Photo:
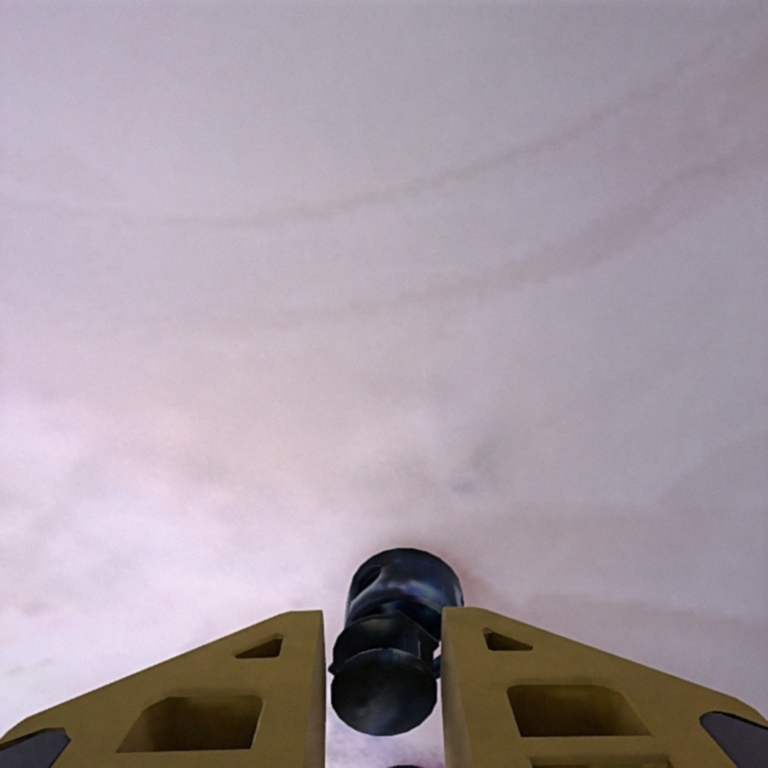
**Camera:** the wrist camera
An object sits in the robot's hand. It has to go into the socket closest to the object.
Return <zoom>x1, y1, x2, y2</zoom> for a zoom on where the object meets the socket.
<zoom>290, 548, 510, 768</zoom>
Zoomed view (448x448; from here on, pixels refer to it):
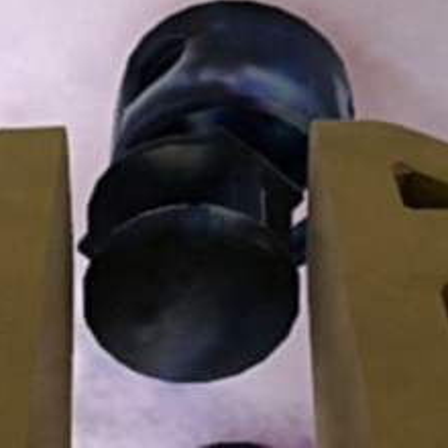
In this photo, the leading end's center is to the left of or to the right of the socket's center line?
Left
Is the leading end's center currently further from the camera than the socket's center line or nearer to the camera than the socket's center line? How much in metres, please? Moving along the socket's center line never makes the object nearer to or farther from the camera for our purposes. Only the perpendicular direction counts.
0.0002 m further
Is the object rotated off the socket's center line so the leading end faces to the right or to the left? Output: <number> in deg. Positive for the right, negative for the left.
-4
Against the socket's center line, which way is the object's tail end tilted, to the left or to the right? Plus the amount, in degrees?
4° right
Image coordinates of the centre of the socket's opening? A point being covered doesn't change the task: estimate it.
(231, 192)
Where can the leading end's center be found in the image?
(189, 214)
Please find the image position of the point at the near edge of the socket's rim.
(237, 110)
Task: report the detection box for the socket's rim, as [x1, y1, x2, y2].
[129, 110, 333, 269]
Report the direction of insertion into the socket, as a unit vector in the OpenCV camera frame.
[0.06, -0.40, 0.91]
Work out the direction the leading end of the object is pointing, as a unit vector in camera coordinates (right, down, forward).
[-0.02, -0.39, 0.92]
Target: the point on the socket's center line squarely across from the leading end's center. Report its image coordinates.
(230, 215)
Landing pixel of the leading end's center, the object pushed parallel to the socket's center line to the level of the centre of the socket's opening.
(191, 191)
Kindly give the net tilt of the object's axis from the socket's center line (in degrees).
4
